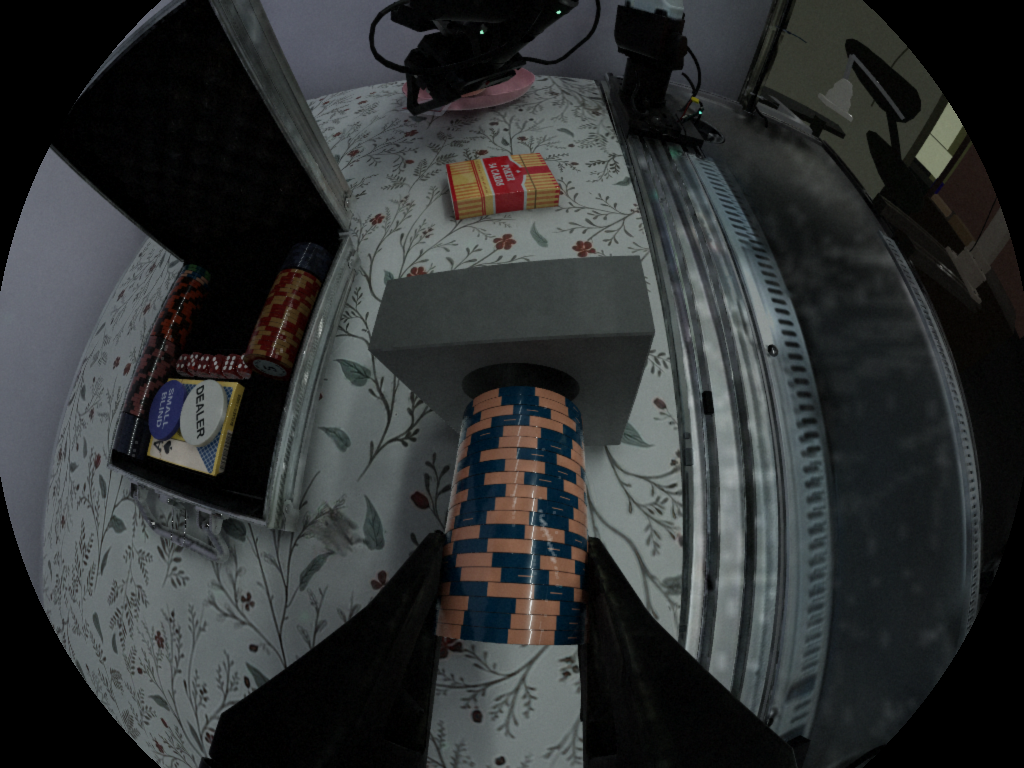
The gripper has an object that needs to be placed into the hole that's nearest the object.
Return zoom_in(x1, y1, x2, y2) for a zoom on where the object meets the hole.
zoom_in(290, 258, 800, 768)
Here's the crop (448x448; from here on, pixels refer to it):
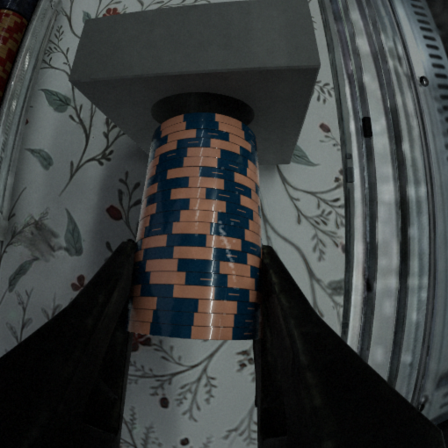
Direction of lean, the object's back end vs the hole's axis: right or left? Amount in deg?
0°
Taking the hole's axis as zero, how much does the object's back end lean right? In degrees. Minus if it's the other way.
0
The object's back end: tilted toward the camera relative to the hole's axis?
Yes
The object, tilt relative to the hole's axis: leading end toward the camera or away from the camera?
Away
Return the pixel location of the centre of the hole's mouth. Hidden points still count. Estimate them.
[202, 116]
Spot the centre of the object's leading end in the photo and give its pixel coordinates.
[204, 145]
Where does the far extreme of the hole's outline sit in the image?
[201, 134]
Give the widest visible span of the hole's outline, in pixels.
104 px
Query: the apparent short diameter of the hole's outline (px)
42 px
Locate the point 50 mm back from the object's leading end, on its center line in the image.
[197, 279]
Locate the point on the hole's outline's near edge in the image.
[203, 92]
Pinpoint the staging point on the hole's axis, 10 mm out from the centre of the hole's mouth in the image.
[201, 140]
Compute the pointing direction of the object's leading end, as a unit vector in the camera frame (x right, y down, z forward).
[0.06, -0.76, 0.65]
